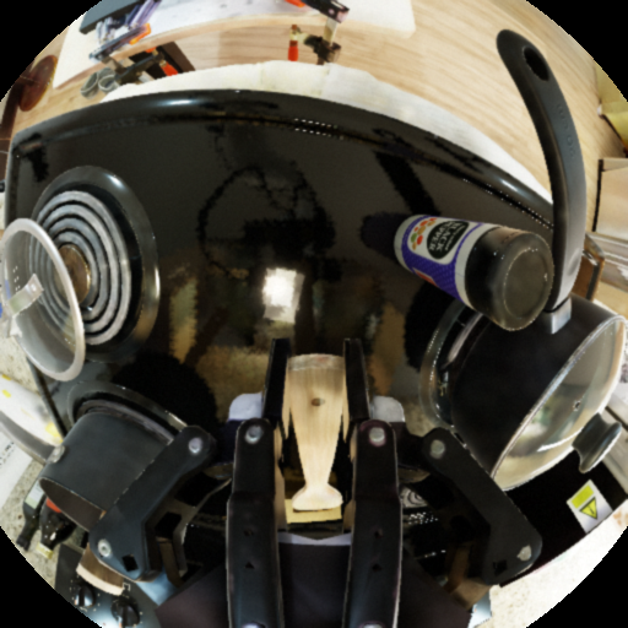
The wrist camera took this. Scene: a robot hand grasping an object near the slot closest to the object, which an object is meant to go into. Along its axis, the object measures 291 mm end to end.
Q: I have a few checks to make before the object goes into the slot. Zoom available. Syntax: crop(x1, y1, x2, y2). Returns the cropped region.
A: crop(270, 440, 420, 590)
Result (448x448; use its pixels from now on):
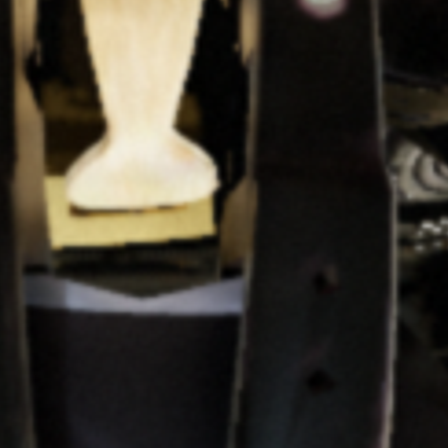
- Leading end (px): [141, 203]

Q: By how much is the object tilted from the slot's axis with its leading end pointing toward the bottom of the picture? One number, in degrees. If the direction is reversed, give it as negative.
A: +15

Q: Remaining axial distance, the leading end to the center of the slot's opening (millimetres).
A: Can't tell exactly from nearly end-on: about 0 to 12 mm. A side view would help.
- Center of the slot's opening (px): [127, 203]
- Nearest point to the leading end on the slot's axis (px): [129, 203]
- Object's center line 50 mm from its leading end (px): [141, 179]

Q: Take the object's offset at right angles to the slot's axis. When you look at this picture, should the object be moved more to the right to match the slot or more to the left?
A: left

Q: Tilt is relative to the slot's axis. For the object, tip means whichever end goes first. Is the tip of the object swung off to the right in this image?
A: Yes.

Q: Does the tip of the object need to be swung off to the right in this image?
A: No.
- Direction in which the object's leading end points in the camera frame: [0.01, 0.81, 0.59]
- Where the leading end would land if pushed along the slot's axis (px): [140, 202]
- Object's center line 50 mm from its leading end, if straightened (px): [169, 209]
